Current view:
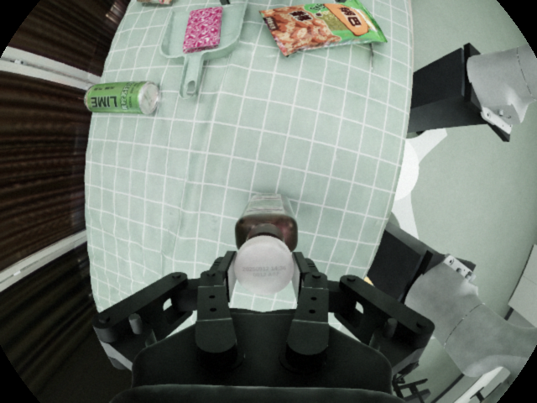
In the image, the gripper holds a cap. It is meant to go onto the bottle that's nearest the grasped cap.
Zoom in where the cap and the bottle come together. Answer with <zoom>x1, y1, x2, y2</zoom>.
<zoom>220, 220, 320, 320</zoom>
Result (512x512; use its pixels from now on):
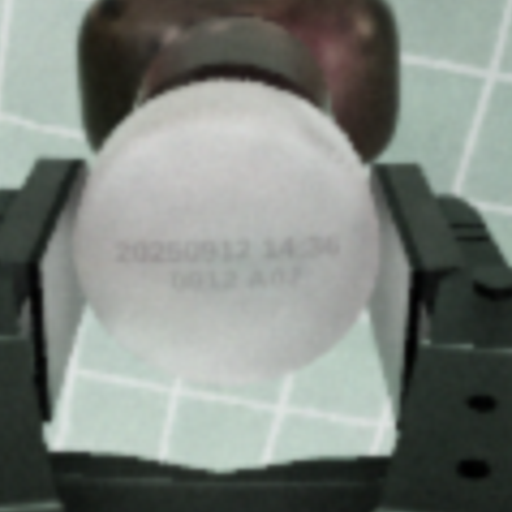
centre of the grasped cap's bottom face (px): (227, 215)
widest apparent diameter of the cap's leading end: 287 px
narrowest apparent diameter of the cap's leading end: 260 px
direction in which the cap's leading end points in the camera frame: [-0.01, -0.11, 0.99]
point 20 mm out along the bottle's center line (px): (224, 222)
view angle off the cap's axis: 23.0 deg
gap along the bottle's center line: 1.74 cm
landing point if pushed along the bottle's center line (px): (232, 164)
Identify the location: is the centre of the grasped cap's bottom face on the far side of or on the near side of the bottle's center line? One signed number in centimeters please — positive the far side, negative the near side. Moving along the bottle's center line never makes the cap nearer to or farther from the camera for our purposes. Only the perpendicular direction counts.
+0.03
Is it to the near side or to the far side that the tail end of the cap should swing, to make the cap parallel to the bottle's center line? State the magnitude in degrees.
far side, 5.4 deg
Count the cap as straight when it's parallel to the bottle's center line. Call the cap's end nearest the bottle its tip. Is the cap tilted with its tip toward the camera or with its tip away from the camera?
It's tilted 5.4° with its tip away from the camera.
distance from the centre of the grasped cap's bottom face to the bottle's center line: 0.05 cm
